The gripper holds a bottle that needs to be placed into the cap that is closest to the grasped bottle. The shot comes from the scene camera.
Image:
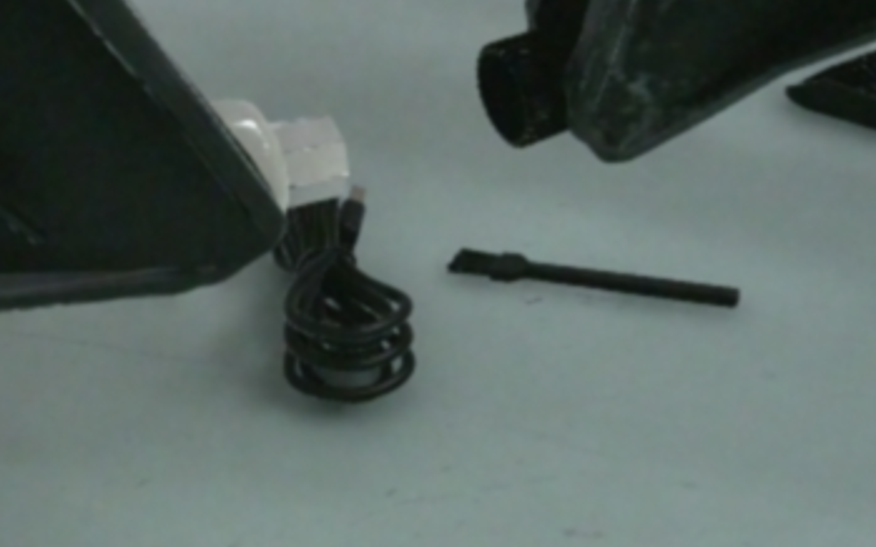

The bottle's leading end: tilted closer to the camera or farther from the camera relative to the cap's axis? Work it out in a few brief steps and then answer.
Leading end at [328, 154]
10 mm back along its center line: [262, 168]
If it were straight, that would be at [261, 178]
The difference has a component of 2.6 px closer to the camera
At about 1.86 px/mm, that's 2.6 / 1.86 = 1.4 mm
Its rear end leans asin(1.4 / 10) = 8° that way, so its leading end points farther from the camera
Final answer: Farther
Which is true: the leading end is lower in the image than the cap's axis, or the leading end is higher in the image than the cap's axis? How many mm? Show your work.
Leading end at [328, 154], cap at [501, 97]
Gap along the axis ≈ 27.7 mm
Pushed straight in, it lands at [502, 95]
Its miss has a component of 2.1 px up in the image
Scale that way ≈ 6.92 px/mm
Offset = 2.1 / 6.92 = 0.3 mm
Final answer: Higher, 0.3 mm
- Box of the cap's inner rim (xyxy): [478, 53, 525, 141]
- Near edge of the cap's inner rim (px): [520, 91]
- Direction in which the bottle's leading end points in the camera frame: [0.86, -0.19, 0.47]
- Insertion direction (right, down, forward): [0.88, -0.31, 0.35]
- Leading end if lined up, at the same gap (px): [328, 157]
